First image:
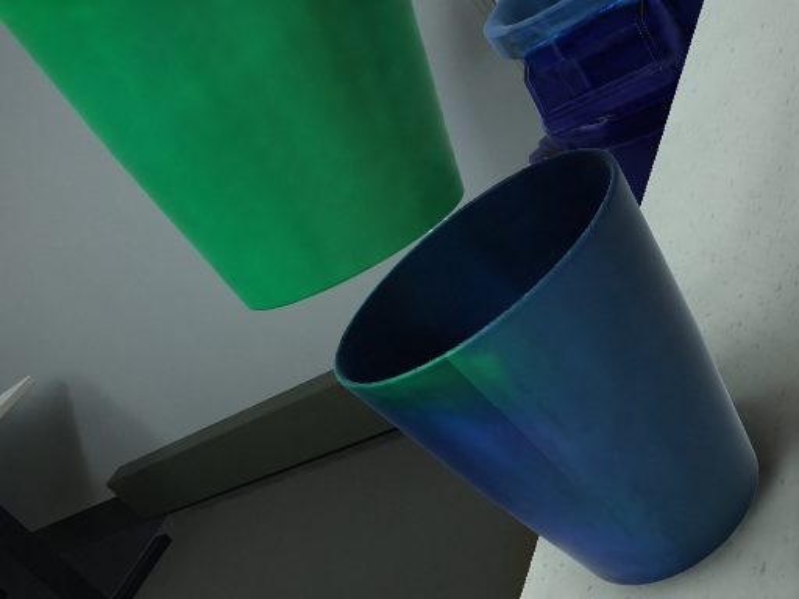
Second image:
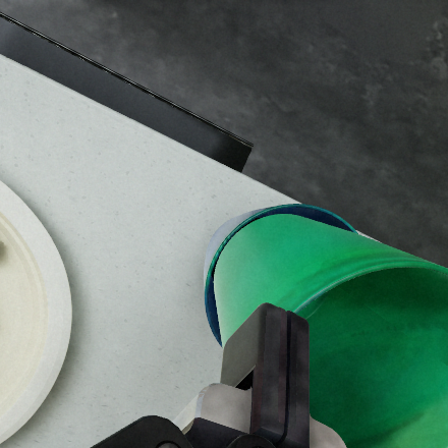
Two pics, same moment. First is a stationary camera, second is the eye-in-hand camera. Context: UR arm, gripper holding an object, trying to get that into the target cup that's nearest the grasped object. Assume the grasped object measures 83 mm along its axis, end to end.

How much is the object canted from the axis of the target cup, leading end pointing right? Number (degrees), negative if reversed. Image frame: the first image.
-12

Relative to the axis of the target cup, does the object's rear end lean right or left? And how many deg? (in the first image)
Right, 12°

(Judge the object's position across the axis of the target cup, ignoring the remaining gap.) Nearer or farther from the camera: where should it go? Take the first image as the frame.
farther

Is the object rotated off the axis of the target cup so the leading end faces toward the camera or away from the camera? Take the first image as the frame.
Toward

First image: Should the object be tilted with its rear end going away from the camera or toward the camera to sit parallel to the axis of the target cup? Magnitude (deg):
Toward, 2°
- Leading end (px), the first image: (355, 246)
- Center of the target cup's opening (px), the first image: (466, 261)
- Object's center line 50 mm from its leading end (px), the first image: (233, 23)
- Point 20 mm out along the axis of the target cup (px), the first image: (411, 194)
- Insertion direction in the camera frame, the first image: [0.62, 0.72, 0.30]
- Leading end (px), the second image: (276, 275)
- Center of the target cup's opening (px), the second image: (293, 293)
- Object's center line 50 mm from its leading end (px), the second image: (327, 336)
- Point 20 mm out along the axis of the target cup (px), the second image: (307, 305)
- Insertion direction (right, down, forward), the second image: [-0.23, -0.24, 0.94]
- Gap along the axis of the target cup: 22 mm
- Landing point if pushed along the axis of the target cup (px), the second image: (262, 264)
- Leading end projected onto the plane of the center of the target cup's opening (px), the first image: (419, 320)

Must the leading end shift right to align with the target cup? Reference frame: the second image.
Yes

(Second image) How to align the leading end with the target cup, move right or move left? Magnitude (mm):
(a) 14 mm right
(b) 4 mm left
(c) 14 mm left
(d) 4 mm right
a
